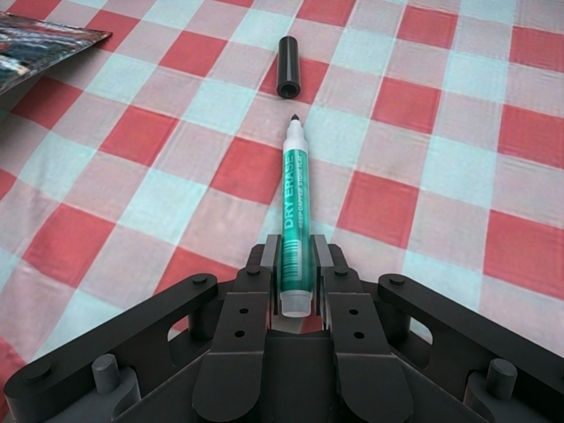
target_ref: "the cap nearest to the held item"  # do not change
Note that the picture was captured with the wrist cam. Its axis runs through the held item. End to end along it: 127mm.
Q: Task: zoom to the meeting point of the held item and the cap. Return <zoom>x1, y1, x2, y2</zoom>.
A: <zoom>240, 50, 340, 150</zoom>
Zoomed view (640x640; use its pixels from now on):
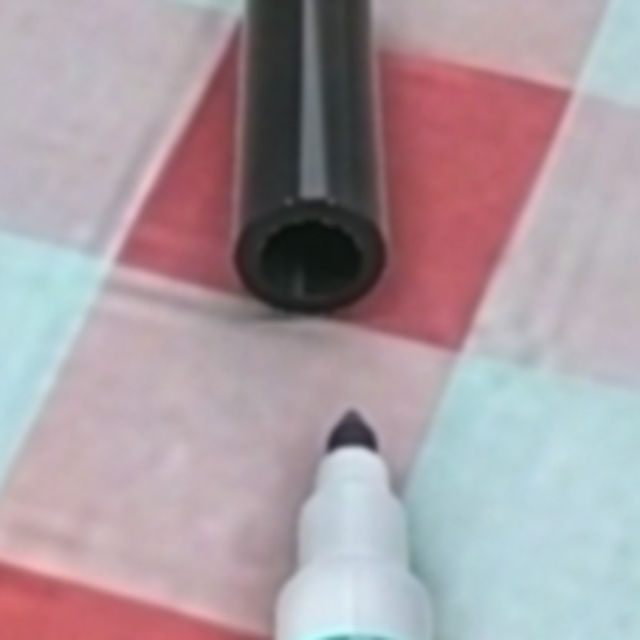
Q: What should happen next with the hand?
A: Swing the held item's back end 7 degrees away from the camera, pivoting on its leading end. Move the held item 4.1 mm left and 2.2 mm toward the camera. Then guide it straight in.
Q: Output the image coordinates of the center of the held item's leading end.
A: (351, 414)
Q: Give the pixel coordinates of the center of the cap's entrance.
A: (310, 261)
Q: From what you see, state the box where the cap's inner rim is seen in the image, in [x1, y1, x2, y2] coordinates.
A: [258, 221, 361, 299]
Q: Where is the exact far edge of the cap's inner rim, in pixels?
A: (311, 299)
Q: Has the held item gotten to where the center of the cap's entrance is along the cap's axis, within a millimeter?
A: no
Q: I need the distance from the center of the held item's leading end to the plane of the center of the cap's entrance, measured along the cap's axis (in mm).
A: 18.4 mm
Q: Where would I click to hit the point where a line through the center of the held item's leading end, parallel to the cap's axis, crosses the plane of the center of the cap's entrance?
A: (349, 275)
